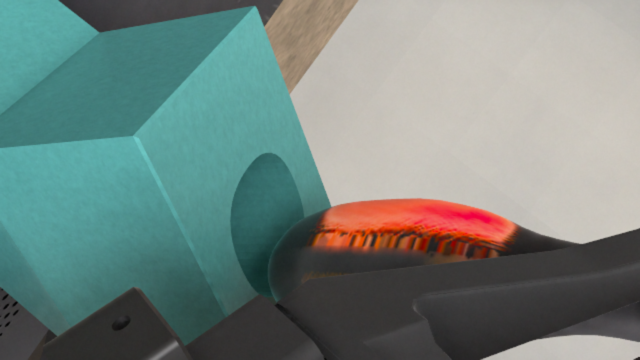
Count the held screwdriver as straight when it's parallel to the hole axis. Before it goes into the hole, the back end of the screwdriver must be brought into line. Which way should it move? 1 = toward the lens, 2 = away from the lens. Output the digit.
2
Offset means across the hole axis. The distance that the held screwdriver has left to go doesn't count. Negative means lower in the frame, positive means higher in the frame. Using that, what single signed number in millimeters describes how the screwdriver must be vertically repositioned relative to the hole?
+10.7 mm
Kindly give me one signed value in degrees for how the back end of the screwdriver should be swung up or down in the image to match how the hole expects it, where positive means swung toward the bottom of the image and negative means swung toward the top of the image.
-3°
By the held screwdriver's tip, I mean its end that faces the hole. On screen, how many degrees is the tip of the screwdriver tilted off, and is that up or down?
3°, up
